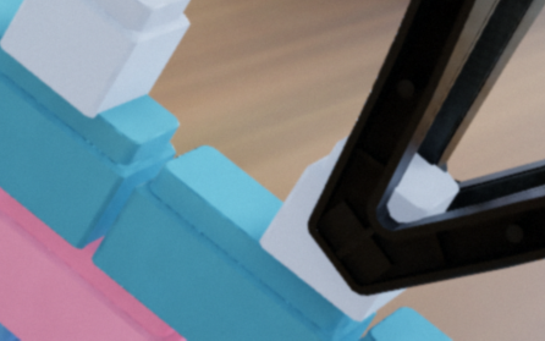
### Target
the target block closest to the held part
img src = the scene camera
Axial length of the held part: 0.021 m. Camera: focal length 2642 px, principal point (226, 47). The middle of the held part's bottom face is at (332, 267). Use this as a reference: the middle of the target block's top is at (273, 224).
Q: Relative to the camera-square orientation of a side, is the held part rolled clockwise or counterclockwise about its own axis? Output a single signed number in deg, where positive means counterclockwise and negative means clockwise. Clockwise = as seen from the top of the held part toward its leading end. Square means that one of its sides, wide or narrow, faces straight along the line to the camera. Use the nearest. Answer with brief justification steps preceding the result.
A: Across its leading end, its midline runs from (282, 227) to (382, 306)
Square to the camera, that would run from (278, 231) to (386, 303)
So it's rolled about 11° clockwise
=> -11
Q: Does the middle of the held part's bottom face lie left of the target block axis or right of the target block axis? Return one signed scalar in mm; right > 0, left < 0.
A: 11.3
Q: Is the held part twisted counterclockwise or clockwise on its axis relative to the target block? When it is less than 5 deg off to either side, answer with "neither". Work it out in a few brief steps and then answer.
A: Across its leading end, its midline runs from (282, 227) to (382, 306)
Matched to the target block, that would run from (283, 227) to (382, 307)
So it's rolled about 1° counterclockwise
=> neither
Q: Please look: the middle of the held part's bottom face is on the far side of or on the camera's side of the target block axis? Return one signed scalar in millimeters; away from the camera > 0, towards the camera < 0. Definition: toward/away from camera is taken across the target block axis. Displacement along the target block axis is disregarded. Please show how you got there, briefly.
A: Leading end at (332, 267), target block at (273, 224)
Gap along the axis ≈ 1.8 mm
Pushed straight on, it lands at (326, 275)
Its miss has a component of 14.1 px towards the camera
Scale that way ≈ 2.76 px/mm
Offset = 14.1 / 2.76 = 5.1 mm
=> -5.1
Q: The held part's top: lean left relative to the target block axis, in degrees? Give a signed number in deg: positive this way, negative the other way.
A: 0
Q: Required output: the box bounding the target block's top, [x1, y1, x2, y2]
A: [158, 141, 387, 312]
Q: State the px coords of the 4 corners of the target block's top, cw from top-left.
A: (158, 163), (207, 141), (387, 283), (344, 312)
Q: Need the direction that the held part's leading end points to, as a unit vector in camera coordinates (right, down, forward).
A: [-0.48, 0.78, 0.40]
